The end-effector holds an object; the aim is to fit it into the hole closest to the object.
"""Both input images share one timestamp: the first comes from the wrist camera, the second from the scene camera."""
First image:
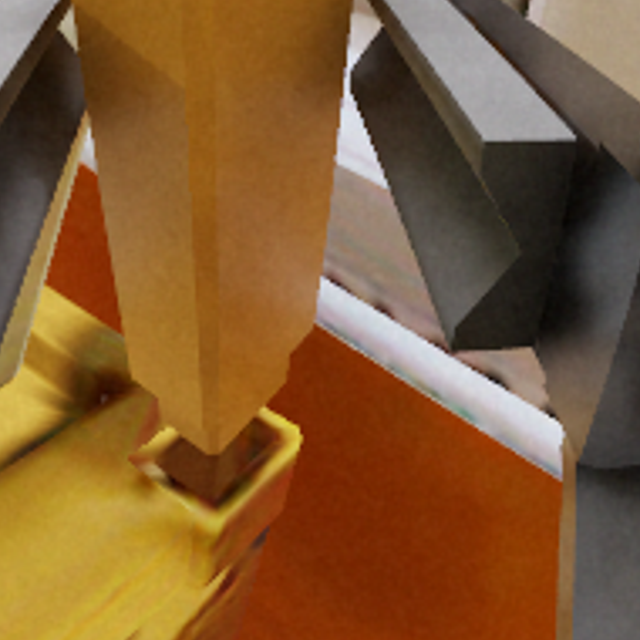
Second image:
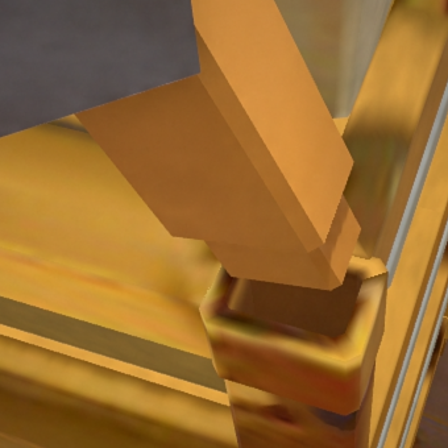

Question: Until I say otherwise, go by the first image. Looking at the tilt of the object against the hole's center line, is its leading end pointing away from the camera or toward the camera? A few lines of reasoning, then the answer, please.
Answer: If it were straight, the object would be seen about 46° from end-on
It's seen about 30° from end-on
Its tail end leans 46 - 30 = 16° toward the camera, so its leading end points away from the camera
So: away
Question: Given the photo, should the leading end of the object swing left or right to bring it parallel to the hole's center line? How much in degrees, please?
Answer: left, 5°
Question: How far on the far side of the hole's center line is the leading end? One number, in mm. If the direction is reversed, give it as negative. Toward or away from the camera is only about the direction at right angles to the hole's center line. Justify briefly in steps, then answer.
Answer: The first image: leading end at (224,395), hole at (215,447)
The second image: leading end at (292,249), hole at (293,290)
Let g be the gap along the axis, d the offset away from the first image's camera, and s the offset to the right in the first image
s ≈ 0.0 mm
In the first image it looks 11.2 mm out along the axis: 0.67 g + 0.74 d = 11.2
In the second image it looks 0.4 mm across the axis (right is positive): 0.99 d + 0.15 s = 0.4
Solving: g = 16.3 mm, d = 0.4 mm
So: +0.4
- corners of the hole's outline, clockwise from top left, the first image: (146,459), (222,398), (281,434), (208,502)
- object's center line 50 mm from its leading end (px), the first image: (223,245)
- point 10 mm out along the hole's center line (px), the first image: (221,417)
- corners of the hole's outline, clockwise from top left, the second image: (247,242), (366,273), (342,341), (220,306)
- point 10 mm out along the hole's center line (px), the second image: (291,265)
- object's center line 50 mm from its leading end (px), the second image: (190,91)
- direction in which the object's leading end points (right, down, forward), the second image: [0.42, 0.52, 0.74]
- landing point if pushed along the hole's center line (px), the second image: (295,289)
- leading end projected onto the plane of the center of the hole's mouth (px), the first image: (216,446)
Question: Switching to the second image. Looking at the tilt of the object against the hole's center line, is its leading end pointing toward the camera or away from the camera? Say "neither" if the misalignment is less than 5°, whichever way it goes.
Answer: neither
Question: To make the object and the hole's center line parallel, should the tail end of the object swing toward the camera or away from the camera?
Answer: toward
